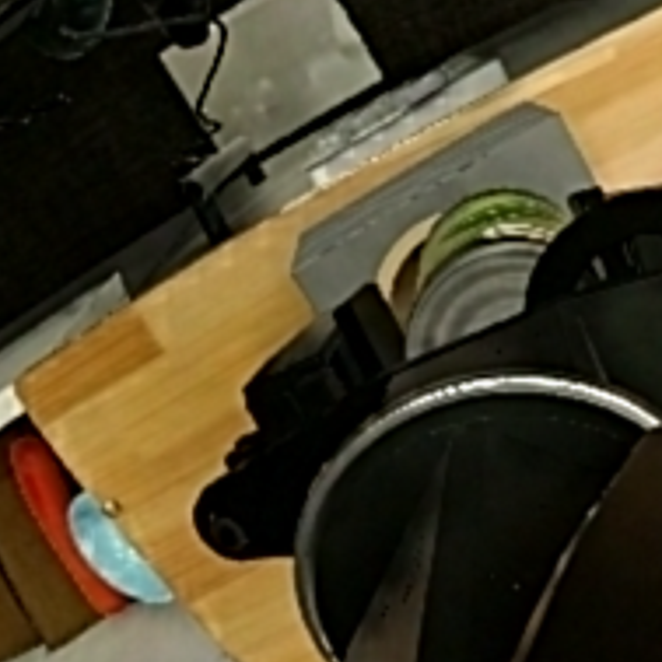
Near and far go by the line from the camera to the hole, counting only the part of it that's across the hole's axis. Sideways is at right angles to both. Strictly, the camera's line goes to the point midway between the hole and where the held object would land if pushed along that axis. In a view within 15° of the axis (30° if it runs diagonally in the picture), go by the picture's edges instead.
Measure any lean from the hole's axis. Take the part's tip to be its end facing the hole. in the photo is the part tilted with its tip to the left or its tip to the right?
right

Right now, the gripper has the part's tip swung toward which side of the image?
Right

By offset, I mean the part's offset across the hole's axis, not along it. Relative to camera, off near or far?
Near

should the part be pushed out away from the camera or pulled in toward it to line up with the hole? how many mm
pushed out away from the camera, 9.4 mm

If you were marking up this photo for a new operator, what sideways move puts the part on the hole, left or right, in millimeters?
Left, 12.5 mm

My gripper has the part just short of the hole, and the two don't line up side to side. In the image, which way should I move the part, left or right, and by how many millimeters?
Left, 12.5 mm
